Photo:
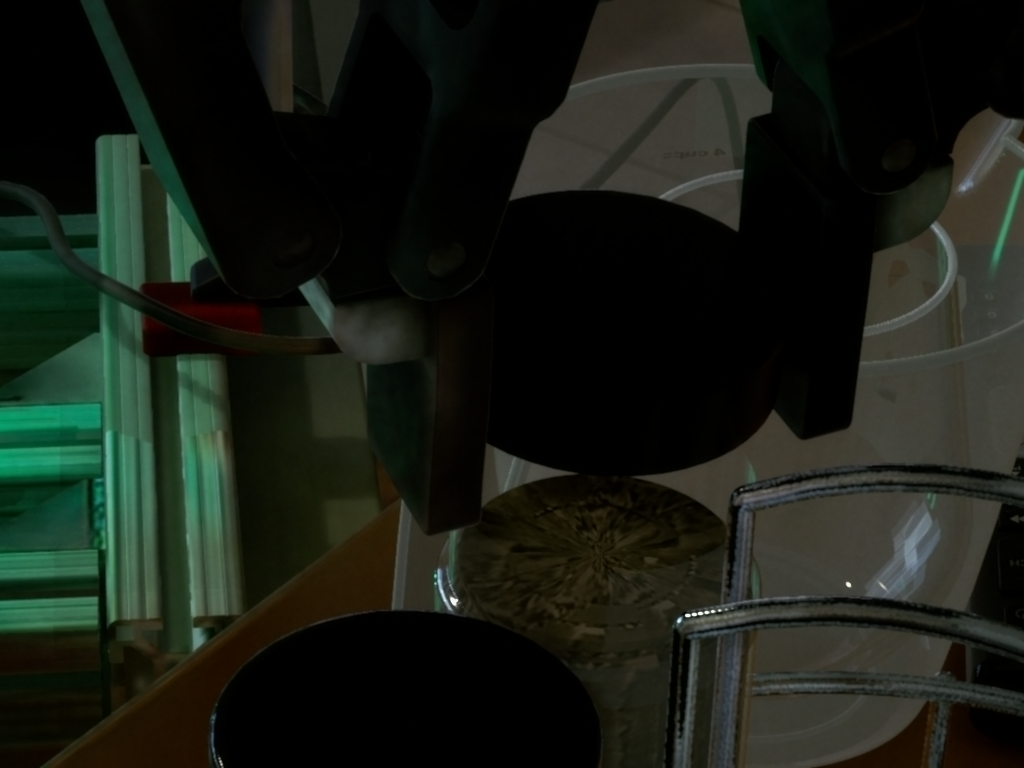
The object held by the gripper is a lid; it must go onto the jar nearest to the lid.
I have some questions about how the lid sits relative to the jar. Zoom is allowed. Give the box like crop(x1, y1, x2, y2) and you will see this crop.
crop(270, 178, 860, 768)
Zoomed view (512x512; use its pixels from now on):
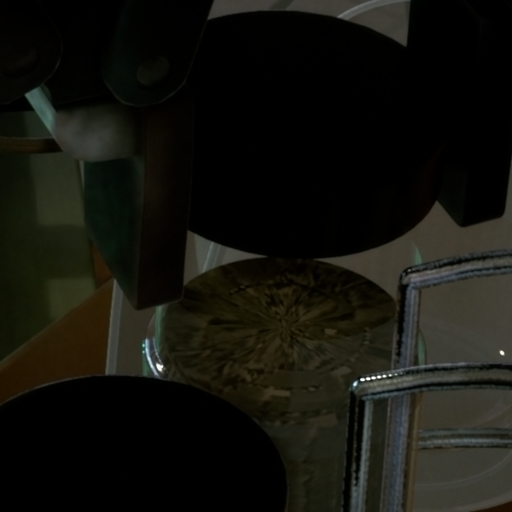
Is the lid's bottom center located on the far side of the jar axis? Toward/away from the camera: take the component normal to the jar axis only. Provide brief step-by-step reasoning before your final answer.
Bottom at x=286, y=163, jar at x=285, y=326
Gap along the axis ≈ 28.2 mm
Pushed straight on, it lands at x=277, y=320
Its miss has a component of 6.5 px to the far side
Scale that way ≈ 3.94 px/mm
Offset = 6.5 / 3.94 = 1.6 mm
Answer: yes
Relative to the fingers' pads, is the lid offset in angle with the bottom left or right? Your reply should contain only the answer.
left
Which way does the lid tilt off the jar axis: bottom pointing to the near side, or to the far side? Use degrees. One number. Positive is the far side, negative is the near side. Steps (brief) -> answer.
If it were straight, the lid would be seen about 57° from end-on
It's seen about 54° from end-on
Its rear end leans 57 - 54 = 3° to the near side, so its bottom points to the far side
Answer: +3
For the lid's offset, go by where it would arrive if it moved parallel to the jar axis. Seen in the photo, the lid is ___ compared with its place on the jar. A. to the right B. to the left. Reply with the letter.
B
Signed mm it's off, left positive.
1.3 mm
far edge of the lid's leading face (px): x=292, y=75
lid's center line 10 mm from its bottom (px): x=293, y=107
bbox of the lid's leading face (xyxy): [131, 74, 440, 260]
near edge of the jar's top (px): x=281, y=403
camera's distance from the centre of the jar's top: 41.5 cm
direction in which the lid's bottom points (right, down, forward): [-0.08, 0.80, 0.60]
